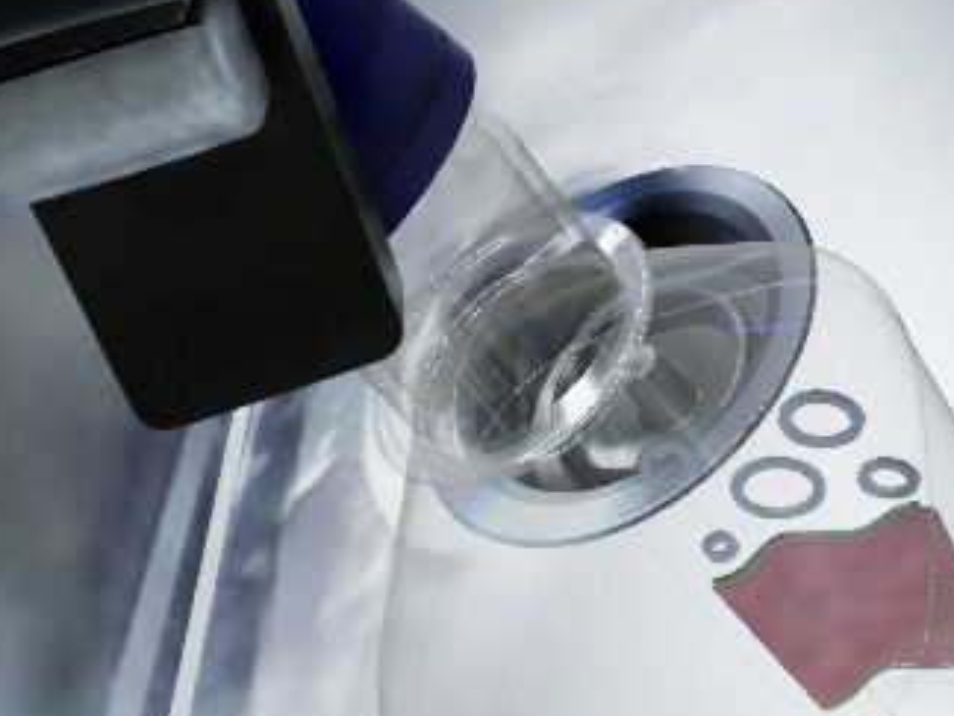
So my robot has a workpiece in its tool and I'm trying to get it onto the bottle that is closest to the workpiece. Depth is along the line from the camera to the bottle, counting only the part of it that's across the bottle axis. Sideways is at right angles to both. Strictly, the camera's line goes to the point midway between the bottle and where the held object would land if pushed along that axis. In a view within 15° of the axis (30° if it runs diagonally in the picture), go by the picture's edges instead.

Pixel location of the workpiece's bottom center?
(357, 179)
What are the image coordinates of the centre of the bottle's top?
(400, 208)
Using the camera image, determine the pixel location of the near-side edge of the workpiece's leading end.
(395, 233)
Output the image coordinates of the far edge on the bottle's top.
(357, 158)
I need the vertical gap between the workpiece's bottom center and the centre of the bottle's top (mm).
4 mm
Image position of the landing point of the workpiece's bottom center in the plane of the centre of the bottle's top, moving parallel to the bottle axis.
(383, 208)
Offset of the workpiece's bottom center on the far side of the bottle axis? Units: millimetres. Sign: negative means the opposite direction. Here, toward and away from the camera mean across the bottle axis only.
+2
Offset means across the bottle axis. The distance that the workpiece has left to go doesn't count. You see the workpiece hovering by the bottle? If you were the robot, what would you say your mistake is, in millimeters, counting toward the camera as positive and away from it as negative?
-2 mm
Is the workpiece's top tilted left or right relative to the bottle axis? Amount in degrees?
Left, 11°
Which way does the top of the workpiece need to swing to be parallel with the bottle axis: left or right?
Right
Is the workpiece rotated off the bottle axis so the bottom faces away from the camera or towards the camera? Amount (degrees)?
Towards, 10°
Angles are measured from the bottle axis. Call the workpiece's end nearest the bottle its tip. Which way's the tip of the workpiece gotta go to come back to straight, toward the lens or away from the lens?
Away
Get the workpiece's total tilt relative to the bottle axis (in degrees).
14°
